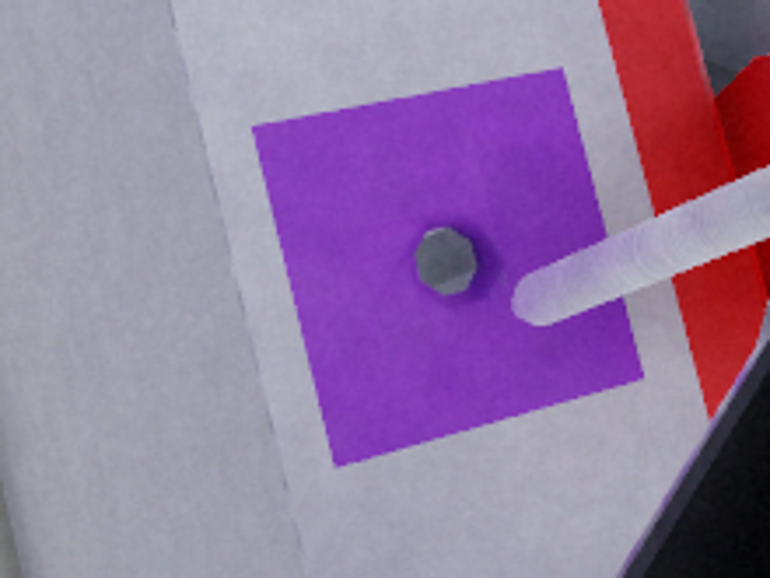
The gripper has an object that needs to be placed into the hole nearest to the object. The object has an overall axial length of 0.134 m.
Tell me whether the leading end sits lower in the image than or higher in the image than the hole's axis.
lower
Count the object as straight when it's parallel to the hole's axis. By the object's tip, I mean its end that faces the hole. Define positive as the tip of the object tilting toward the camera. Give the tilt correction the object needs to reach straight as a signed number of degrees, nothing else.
3
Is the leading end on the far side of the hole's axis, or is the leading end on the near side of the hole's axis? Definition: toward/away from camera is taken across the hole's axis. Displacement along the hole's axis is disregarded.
near side
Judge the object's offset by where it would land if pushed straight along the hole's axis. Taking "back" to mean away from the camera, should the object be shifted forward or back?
back
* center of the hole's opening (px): (454, 257)
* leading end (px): (524, 305)
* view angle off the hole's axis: 24 degrees
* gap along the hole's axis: 18.6 mm
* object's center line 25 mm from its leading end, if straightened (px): (645, 259)
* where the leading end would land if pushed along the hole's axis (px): (447, 334)
